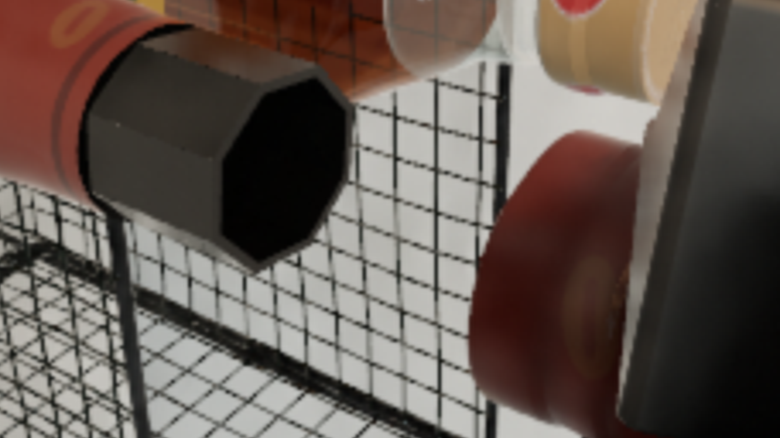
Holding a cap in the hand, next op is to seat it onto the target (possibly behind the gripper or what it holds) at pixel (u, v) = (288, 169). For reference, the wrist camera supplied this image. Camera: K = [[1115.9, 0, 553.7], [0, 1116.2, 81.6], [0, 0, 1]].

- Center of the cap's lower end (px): (537, 261)
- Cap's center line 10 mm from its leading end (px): (615, 290)
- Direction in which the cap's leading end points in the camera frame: [-0.86, -0.24, 0.44]
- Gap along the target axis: 35 mm
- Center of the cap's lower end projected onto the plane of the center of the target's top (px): (298, 174)
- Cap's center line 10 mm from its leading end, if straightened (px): (616, 290)
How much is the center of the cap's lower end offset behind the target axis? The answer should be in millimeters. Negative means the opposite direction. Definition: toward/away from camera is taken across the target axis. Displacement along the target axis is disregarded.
+2
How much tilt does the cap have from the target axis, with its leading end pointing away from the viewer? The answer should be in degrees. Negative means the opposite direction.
+1
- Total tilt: 1°
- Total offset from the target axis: 2 mm
